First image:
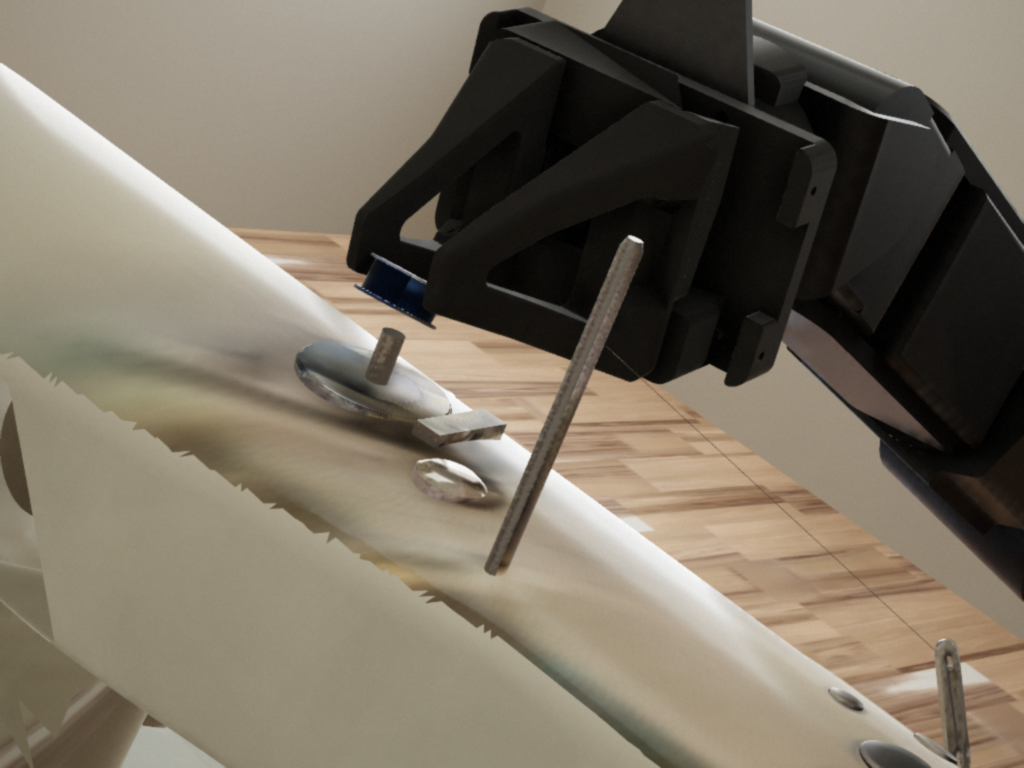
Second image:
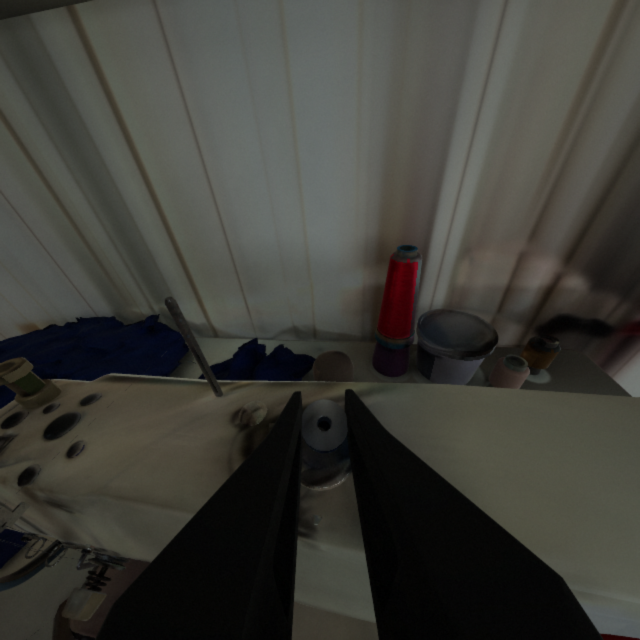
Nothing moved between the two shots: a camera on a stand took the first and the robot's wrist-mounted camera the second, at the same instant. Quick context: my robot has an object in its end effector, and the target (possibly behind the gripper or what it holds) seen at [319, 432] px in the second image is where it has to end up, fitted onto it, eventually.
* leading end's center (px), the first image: (394, 308)
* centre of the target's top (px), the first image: (394, 333)
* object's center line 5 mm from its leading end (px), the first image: (404, 288)
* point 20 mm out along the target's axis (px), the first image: (424, 254)
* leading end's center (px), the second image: (324, 427)
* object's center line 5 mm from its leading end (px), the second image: (324, 425)
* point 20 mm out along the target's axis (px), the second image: (315, 408)
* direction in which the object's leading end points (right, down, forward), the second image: [0.00, 0.58, 0.81]
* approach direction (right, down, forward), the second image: [0.07, 0.81, 0.59]
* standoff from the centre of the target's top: 5.0 mm
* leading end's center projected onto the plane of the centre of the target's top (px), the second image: (324, 433)
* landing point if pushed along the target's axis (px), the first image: (386, 327)

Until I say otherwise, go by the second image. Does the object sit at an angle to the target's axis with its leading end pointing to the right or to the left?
left

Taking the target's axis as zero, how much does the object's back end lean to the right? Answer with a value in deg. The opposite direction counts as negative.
1.5

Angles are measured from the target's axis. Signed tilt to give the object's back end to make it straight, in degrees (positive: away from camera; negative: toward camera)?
+18.7°

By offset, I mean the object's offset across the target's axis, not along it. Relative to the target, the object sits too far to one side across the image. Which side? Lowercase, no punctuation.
right

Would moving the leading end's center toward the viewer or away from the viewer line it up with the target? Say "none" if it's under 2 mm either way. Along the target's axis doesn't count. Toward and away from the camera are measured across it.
none

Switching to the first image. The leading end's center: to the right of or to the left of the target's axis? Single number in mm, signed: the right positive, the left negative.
-2.0

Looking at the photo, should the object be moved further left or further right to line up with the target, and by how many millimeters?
Further right, 2.0 mm
